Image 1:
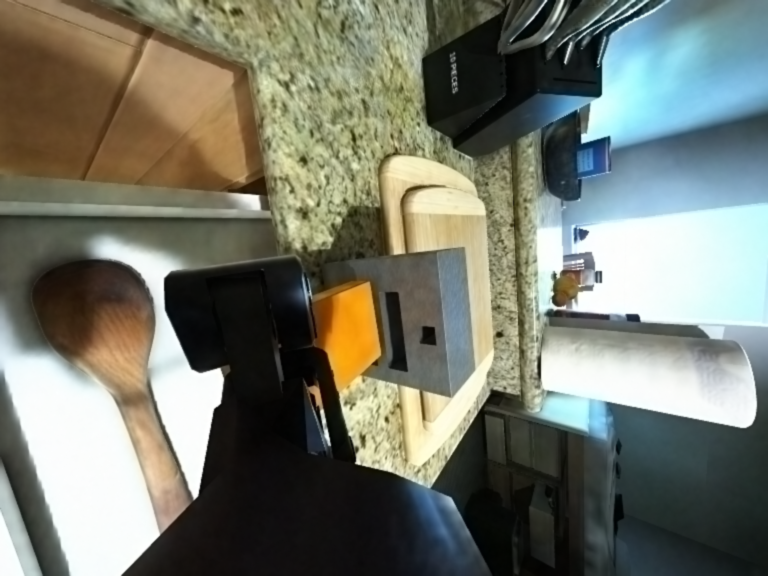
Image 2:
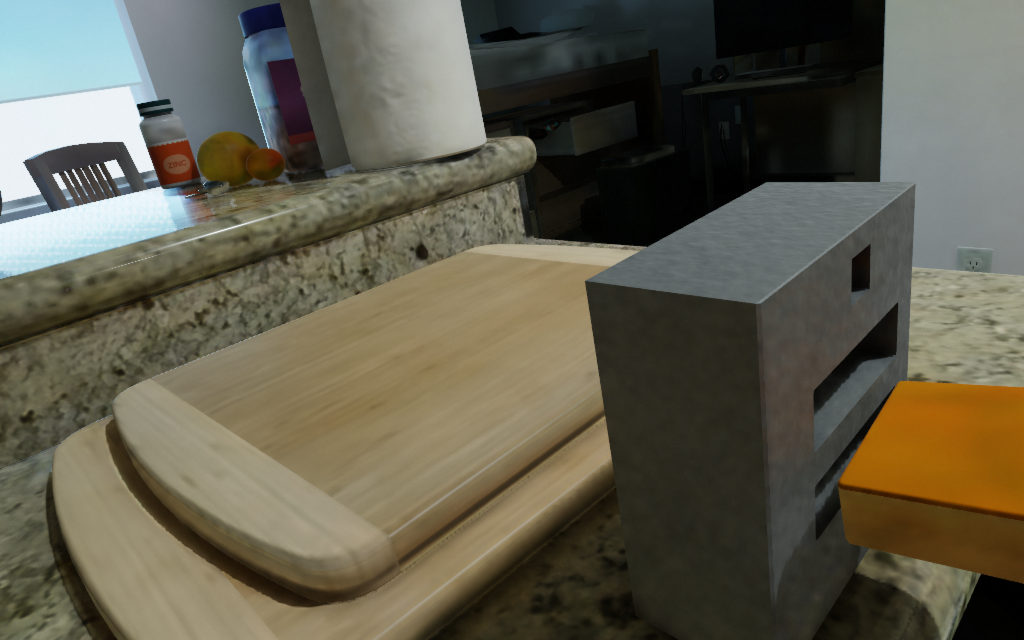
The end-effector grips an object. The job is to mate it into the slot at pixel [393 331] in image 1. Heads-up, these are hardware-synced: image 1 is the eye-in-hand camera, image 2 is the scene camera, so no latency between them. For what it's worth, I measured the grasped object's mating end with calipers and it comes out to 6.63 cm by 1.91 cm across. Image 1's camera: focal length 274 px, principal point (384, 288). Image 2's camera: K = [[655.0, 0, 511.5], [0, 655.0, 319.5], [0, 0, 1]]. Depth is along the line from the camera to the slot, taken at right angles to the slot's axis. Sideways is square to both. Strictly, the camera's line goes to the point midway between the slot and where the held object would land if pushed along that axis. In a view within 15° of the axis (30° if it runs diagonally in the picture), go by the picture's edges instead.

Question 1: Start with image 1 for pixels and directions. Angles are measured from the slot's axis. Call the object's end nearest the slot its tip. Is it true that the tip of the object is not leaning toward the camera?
Yes
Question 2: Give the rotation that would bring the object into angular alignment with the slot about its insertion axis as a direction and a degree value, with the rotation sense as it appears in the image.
anticlockwise 2 deg
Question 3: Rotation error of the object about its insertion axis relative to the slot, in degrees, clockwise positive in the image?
+2
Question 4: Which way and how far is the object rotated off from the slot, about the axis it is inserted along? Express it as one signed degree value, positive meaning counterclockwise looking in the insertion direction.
-2°
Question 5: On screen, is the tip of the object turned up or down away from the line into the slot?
up
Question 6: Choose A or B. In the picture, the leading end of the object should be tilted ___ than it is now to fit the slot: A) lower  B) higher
A
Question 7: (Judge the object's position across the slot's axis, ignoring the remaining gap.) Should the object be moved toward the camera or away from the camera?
toward the camera
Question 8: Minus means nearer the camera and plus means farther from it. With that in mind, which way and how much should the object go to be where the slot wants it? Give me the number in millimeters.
-13 mm
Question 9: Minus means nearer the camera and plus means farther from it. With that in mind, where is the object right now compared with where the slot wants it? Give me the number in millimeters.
+13 mm
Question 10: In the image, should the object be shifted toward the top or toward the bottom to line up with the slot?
Toward the bottom
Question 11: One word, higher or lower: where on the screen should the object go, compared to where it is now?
lower
